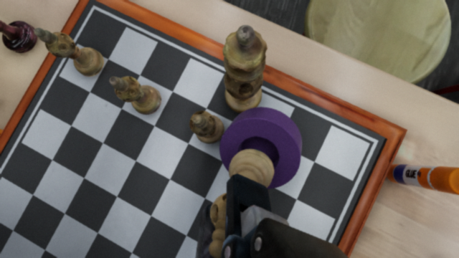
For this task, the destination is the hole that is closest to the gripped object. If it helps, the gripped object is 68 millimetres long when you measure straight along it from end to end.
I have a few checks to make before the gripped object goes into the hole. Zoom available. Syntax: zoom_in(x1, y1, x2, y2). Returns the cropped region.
zoom_in(160, 58, 360, 258)
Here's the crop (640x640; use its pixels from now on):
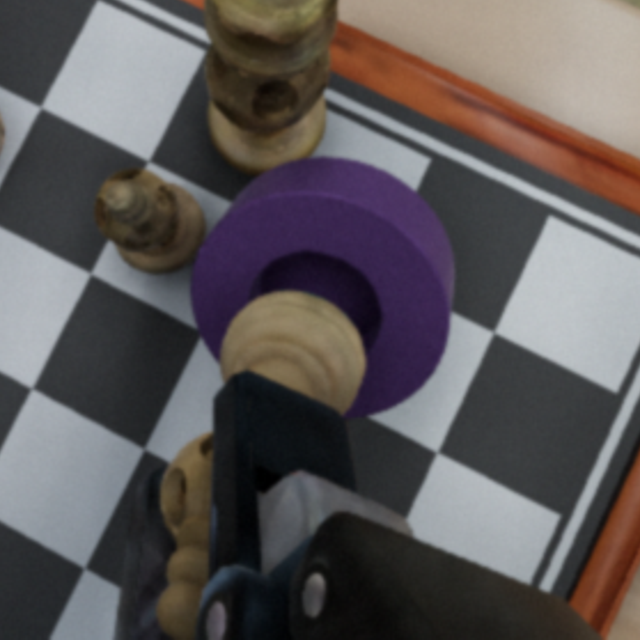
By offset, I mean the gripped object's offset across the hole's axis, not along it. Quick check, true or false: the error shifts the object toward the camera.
True
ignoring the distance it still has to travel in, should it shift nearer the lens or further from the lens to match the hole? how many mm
further from the lens, 3.2 mm
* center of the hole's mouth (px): [313, 313]
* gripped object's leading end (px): [296, 349]
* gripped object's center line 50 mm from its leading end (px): [218, 530]
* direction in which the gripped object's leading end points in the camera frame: [0.31, -0.42, 0.85]
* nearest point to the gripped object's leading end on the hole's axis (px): [294, 362]
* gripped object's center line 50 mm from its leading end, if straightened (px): [223, 531]
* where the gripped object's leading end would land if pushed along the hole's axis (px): [315, 301]
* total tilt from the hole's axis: 1°
